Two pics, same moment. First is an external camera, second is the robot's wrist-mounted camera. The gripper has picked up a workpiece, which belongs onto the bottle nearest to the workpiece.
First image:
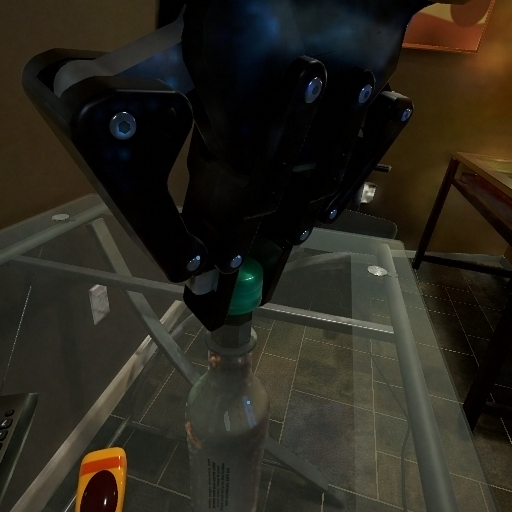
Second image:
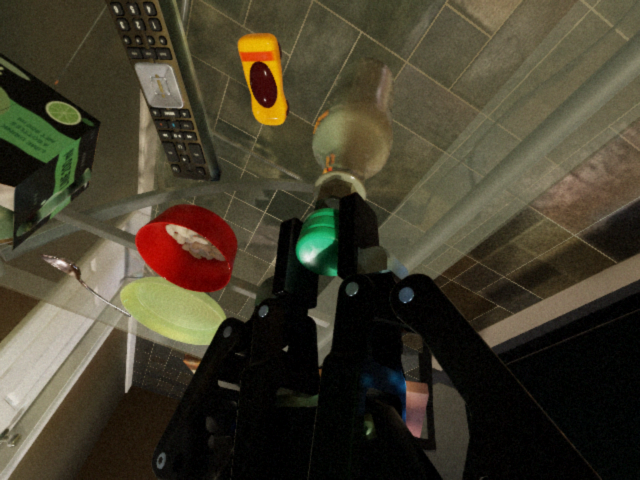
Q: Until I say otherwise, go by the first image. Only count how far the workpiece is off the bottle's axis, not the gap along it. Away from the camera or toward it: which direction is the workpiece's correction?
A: Away from the camera.
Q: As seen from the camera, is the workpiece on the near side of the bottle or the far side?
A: near
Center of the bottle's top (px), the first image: (232, 312)
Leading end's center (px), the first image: (233, 298)
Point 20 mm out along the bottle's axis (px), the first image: (233, 277)
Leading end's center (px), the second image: (331, 230)
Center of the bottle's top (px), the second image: (334, 213)
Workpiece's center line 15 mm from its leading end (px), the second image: (326, 254)
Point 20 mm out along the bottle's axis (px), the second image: (327, 243)
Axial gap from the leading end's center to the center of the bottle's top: 10 mm
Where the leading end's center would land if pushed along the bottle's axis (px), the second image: (334, 216)
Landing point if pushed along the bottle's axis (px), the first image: (232, 315)
